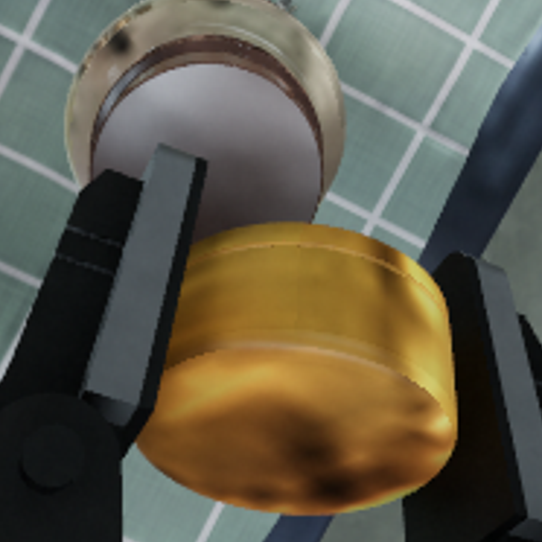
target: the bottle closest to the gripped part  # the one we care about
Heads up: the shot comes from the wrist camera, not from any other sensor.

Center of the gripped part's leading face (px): (297, 322)
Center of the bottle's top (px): (208, 177)
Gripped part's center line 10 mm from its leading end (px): (293, 392)
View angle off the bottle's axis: 15°
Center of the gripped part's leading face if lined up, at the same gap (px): (207, 204)
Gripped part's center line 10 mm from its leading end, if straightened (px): (306, 358)
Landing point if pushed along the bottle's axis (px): (288, 282)
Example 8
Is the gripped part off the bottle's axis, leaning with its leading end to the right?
Yes
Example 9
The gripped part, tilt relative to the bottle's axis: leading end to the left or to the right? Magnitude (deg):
Right, 12°
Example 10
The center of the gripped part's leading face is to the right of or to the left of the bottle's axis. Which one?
Right
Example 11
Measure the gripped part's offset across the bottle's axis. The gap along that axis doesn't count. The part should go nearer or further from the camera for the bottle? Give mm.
Nearer, 17.8 mm.
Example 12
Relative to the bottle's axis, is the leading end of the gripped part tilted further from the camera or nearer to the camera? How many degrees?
Nearer, 30°
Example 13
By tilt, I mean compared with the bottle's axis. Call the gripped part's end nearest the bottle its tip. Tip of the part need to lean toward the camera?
No
